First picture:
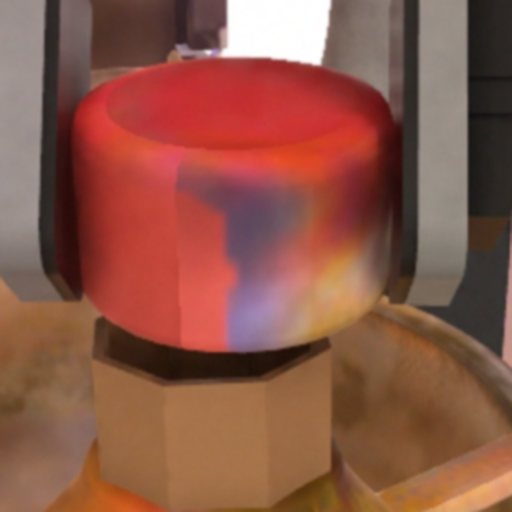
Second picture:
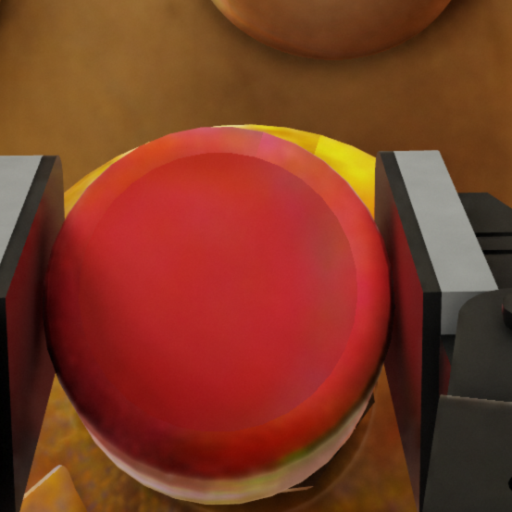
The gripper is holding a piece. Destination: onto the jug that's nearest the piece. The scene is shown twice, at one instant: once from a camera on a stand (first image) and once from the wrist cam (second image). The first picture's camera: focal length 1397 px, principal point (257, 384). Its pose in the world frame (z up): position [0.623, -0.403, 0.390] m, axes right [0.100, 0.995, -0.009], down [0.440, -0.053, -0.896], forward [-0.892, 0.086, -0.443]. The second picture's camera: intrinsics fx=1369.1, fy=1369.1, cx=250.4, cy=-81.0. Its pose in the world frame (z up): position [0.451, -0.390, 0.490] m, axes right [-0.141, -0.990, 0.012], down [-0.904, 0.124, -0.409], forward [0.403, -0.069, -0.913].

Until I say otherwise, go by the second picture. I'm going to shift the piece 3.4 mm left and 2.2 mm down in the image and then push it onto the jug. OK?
No. That move goes the wrong way. Swing the piece's upper end 6° down in the image, pivoting on its lower end. Move the piece 3.4 mm right and 2.2 mm down in the image. Then push it straight on.
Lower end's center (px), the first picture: (235, 279)
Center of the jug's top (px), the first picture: (209, 332)
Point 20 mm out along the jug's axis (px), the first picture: (205, 173)
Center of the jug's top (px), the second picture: (250, 364)
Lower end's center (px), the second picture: (221, 336)
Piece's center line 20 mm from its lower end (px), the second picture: (219, 289)
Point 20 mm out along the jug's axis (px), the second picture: (252, 342)
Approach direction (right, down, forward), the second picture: [-0.01, 0.41, 0.91]
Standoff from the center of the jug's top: 7.7 mm
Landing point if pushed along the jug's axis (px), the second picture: (221, 344)
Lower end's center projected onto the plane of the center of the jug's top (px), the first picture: (236, 339)
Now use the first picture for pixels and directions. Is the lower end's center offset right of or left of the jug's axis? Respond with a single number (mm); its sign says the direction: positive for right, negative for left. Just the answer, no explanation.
+3.2
